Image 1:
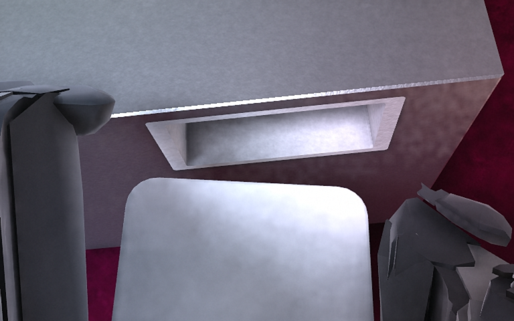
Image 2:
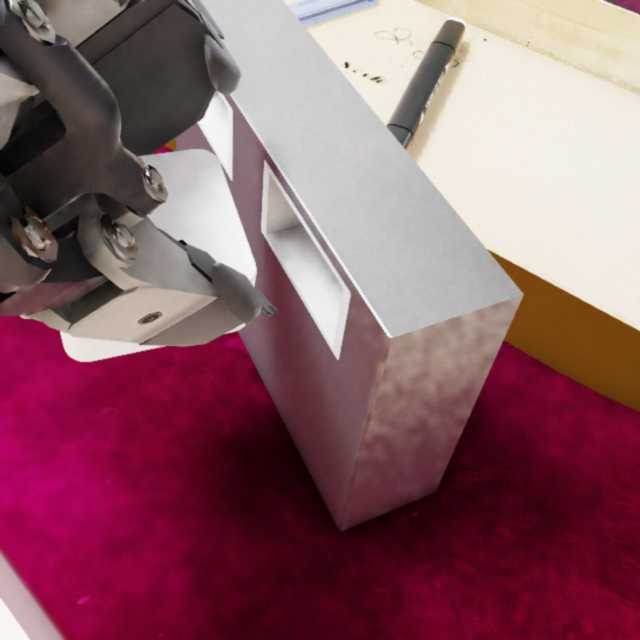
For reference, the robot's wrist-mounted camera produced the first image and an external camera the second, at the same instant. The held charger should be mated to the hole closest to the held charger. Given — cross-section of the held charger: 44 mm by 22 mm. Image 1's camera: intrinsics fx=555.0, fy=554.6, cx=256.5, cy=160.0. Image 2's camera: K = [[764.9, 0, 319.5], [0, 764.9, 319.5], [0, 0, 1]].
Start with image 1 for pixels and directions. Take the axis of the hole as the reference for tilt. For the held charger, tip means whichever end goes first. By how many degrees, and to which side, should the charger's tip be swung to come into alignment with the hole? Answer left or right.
5 degrees, left

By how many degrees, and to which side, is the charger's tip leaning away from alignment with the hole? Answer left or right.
5 degrees, right

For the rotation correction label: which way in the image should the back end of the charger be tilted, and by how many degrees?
Right, 5°

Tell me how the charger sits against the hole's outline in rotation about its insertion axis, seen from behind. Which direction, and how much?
Clockwise, 9 degrees

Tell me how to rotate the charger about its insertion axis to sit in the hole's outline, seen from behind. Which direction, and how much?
Counterclockwise, 9 degrees

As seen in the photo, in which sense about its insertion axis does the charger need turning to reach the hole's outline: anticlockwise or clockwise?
anticlockwise

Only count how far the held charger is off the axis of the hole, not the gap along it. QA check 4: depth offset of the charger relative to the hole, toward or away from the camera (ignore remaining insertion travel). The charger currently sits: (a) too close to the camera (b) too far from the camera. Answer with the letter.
a

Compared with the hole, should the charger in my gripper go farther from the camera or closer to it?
It should go farther from the camera.

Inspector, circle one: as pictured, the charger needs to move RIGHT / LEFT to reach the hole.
Right

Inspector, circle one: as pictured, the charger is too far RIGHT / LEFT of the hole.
Left
